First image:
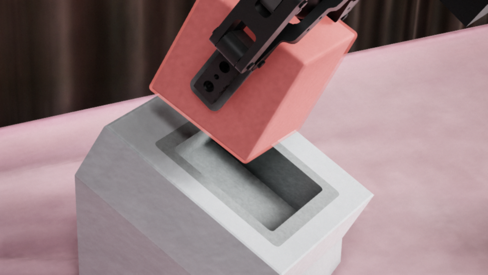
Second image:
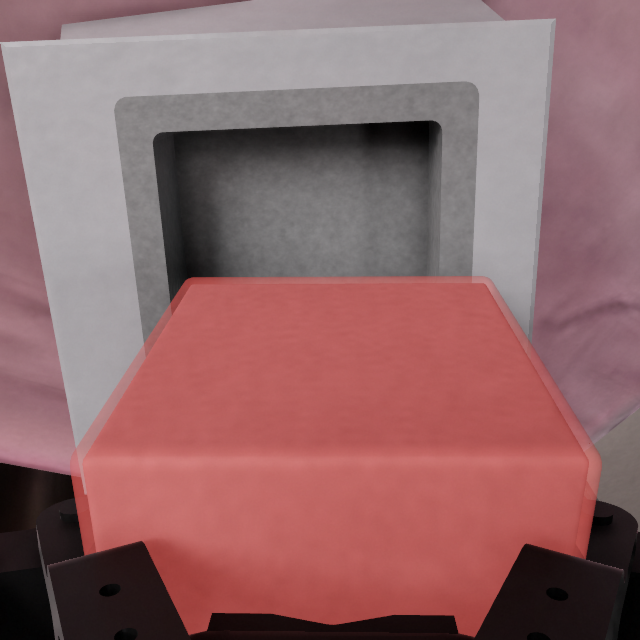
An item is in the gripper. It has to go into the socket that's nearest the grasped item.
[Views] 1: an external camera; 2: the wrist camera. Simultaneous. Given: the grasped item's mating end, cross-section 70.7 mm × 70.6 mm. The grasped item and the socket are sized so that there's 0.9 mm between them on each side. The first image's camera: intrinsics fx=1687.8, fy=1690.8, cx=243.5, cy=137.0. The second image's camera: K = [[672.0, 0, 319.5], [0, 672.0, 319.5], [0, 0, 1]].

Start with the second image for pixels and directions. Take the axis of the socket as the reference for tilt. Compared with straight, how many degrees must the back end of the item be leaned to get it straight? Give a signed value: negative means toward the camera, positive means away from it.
-3°
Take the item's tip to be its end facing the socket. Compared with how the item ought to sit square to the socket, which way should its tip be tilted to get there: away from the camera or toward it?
Away from the camera
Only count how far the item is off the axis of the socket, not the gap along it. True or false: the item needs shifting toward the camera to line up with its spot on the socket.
True
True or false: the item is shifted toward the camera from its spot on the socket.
False
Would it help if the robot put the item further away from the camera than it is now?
No
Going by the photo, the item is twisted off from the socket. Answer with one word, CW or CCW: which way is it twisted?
CW
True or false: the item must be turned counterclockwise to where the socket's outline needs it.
True
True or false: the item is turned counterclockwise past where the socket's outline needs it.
False
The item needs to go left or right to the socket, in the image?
Left
